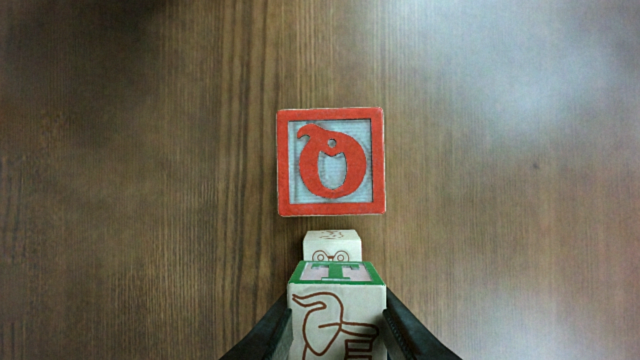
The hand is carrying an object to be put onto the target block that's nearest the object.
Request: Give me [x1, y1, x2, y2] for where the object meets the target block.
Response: [220, 200, 380, 360]
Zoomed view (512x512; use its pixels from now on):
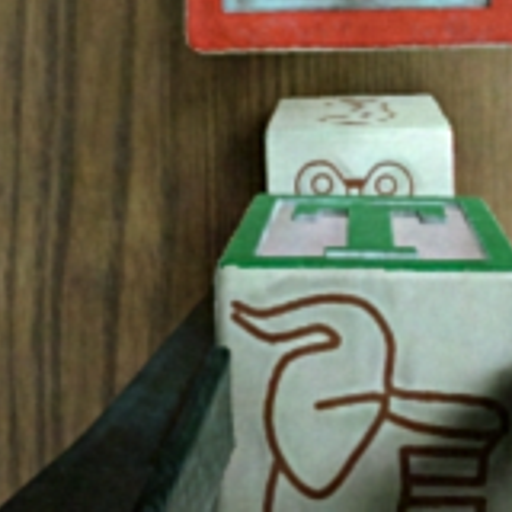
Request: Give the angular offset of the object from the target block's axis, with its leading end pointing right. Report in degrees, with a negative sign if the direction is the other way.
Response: 0.9
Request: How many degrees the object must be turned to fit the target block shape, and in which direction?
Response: 1.9° counterclockwise
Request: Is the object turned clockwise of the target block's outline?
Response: Yes.
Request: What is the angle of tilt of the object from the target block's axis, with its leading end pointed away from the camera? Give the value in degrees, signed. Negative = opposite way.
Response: 4.2
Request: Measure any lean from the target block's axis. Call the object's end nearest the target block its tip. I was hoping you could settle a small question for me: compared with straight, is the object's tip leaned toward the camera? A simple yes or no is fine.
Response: No
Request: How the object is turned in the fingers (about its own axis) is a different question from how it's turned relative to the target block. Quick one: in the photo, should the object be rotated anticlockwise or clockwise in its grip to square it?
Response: It should be rotated anticlockwise in its grip.
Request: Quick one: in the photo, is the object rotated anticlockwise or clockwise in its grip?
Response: It's rotated clockwise in its grip.
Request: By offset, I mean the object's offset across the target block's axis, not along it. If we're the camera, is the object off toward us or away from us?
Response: away from us
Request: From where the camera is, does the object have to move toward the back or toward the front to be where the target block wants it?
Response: front
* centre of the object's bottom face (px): [368, 314]
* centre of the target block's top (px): [361, 223]
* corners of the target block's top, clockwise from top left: [263, 132], [453, 127], [459, 315], [268, 319]
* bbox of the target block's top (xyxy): [263, 127, 459, 319]
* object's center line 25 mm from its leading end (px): [371, 412]
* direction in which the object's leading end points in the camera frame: [0.05, 0.09, 0.99]
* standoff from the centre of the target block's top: 25 mm
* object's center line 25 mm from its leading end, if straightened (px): [376, 431]
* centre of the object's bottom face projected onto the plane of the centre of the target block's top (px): [363, 241]
